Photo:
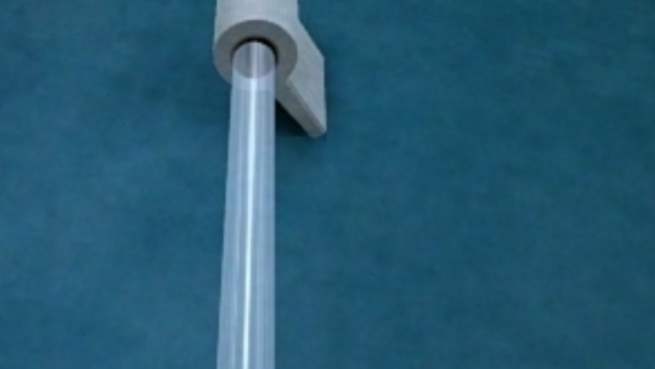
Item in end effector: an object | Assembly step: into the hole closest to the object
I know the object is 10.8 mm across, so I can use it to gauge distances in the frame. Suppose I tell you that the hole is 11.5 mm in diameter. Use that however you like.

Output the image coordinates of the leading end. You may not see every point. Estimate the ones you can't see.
(253, 60)

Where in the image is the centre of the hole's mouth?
(255, 56)

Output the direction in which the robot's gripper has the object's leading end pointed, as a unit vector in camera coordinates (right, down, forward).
[0.06, -0.73, 0.68]

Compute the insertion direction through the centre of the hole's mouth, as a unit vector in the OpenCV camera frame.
[0.06, -0.78, 0.62]

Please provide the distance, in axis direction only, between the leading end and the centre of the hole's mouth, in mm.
0.5 mm

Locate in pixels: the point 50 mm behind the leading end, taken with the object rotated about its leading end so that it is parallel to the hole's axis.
(249, 190)

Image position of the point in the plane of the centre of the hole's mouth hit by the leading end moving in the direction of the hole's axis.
(253, 59)

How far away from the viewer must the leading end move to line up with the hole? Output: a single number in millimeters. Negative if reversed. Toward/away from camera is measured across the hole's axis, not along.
-1.1

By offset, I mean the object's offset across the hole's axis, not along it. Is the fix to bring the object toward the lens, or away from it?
Toward the lens, 1.1 mm.

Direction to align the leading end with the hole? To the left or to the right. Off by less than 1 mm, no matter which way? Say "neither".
neither

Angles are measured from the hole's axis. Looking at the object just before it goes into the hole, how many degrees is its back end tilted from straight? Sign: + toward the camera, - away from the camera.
+5°

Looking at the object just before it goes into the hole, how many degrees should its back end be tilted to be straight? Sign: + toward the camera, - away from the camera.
-5°
